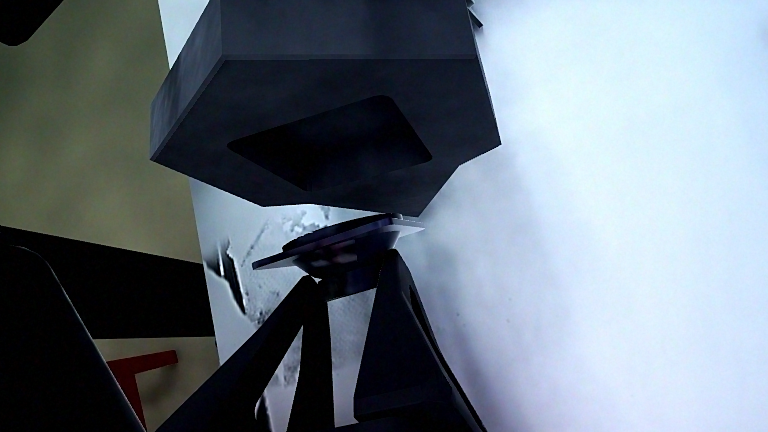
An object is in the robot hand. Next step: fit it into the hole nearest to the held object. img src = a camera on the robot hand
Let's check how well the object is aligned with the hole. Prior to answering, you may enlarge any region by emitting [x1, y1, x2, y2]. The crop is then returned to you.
[200, 0, 590, 390]
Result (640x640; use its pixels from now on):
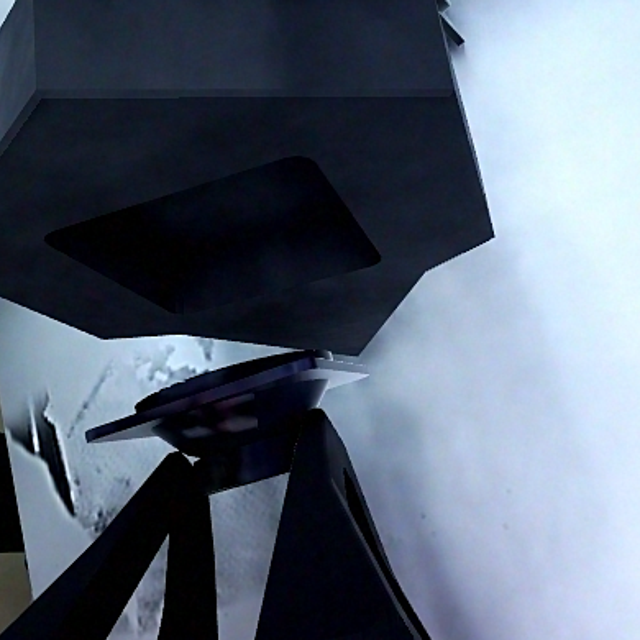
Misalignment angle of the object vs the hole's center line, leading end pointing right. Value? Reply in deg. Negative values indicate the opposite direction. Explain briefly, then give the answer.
Leading end at [233, 377]
20 mm back along its center line: [256, 460]
If it were straight, that would be at [242, 462]
The difference has a component of 14.1 px right
At about 4.41 px/mm, that's 14.1 / 4.41 = 3.2 mm
Its rear end leans asin(3.2 / 20) = 9° that way, so its leading end points left
So: -9
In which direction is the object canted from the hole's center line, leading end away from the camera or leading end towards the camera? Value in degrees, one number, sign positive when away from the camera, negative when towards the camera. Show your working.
If it were straight, the object would be seen about 75° from end-on
It's seen about 82° from end-on
Its rear end leans 82 - 75 = 7° away from the camera, so its leading end points towards the camera
So: -7
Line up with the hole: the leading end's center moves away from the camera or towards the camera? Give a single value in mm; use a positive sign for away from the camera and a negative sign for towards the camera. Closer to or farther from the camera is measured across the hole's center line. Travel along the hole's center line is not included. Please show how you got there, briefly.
Leading end at [233, 377], hole at [229, 251]
Gap along the axis ≈ 19.5 mm
Pushed straight in, it lands at [224, 299]
Its miss has a component of 47.1 px away from the camera
Scale that way ≈ 1.76 px/mm
Offset = 47.1 / 1.76 = 26.8 mm
So: -26.8
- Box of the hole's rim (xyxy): [34, 150, 385, 316]
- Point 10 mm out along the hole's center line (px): [234, 296]
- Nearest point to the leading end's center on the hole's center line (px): [239, 340]
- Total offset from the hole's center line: 26.8 mm
